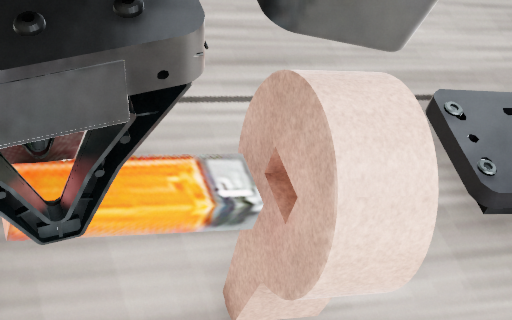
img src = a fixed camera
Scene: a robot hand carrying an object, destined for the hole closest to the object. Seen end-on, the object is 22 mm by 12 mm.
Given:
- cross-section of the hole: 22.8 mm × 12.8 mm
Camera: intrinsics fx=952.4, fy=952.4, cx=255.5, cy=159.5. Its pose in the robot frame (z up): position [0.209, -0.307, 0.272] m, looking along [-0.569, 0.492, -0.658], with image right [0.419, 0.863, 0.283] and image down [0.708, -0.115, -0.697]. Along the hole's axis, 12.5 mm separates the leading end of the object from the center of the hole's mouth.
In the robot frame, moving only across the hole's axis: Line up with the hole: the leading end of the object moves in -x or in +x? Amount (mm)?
-x, 2.2 mm

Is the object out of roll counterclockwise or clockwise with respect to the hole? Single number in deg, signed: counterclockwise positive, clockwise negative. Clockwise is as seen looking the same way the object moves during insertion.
0

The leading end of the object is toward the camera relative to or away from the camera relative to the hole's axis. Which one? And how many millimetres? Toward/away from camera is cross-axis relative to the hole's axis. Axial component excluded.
toward, 1.4 mm

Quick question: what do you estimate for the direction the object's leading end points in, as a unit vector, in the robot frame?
[0.12, 0.99, -0.02]

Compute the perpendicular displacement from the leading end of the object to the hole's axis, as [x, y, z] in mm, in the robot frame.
[-2.2, 0.3, 0.0]

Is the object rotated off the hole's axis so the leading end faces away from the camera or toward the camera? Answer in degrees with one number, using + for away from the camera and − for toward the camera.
1

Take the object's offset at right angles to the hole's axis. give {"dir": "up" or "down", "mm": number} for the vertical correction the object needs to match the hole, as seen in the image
{"dir": "up", "mm": 1.6}

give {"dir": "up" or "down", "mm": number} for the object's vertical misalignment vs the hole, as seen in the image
{"dir": "down", "mm": 1.6}

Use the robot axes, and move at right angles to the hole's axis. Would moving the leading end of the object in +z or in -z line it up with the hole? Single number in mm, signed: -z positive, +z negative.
0.0

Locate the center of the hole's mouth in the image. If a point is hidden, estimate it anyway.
(280, 184)

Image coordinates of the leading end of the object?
(247, 190)

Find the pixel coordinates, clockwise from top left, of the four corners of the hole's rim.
(275, 146), (297, 197), (285, 224), (264, 173)

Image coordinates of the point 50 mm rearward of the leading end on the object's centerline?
(95, 195)

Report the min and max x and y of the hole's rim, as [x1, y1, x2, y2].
[264, 146, 297, 224]

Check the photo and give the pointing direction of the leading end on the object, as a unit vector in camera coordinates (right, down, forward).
[0.90, -0.01, 0.43]

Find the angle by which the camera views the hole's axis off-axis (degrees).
64 degrees

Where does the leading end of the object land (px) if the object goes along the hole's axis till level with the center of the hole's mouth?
(282, 189)
